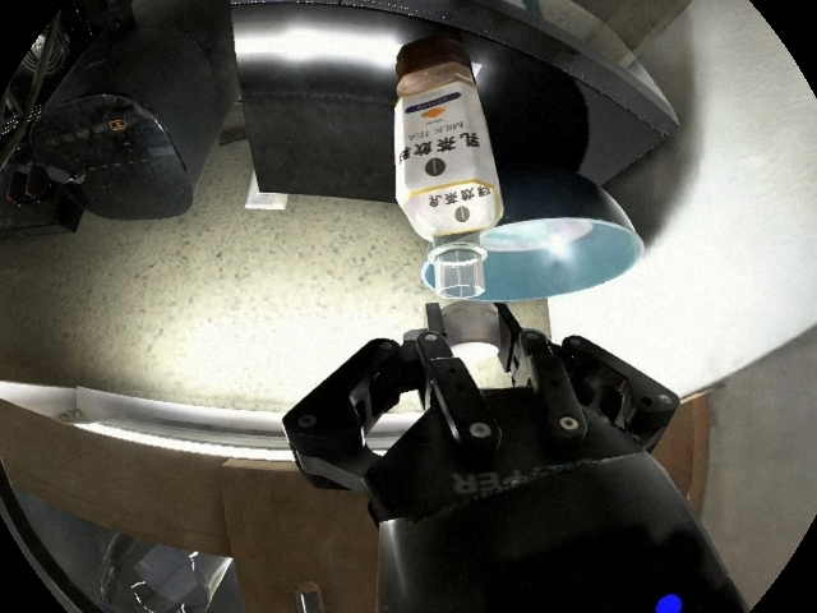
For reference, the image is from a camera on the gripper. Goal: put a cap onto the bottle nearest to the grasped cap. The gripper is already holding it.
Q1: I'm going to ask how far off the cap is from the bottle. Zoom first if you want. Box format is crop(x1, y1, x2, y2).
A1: crop(420, 240, 550, 370)
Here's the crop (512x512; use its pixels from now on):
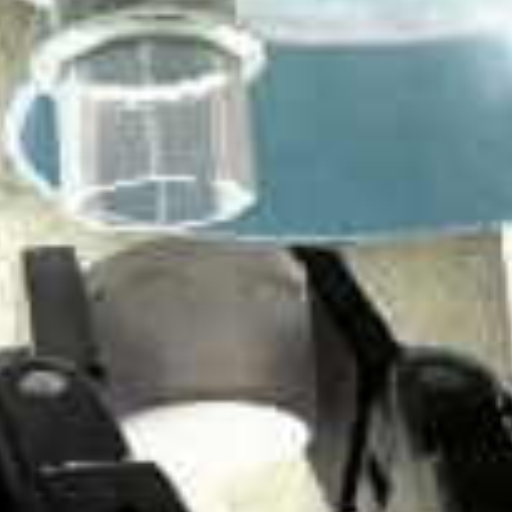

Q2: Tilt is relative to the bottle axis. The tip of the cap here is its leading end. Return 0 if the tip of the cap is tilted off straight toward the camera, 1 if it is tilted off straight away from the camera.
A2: 1

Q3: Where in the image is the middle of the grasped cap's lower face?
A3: [188, 286]

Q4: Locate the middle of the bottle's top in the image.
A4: [159, 206]

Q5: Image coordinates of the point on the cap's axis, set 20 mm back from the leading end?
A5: [198, 429]

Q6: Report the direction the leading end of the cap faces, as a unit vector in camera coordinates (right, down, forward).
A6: [0.01, -0.90, 0.43]

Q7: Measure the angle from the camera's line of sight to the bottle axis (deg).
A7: 74°

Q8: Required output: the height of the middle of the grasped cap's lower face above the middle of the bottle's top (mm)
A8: 11.5 mm

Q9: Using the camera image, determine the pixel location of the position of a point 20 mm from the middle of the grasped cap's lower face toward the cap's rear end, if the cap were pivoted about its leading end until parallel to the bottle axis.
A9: [196, 436]

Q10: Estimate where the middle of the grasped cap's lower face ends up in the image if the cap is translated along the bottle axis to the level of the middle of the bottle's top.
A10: [183, 204]

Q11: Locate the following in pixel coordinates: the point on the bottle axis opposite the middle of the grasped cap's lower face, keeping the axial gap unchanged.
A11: [164, 288]
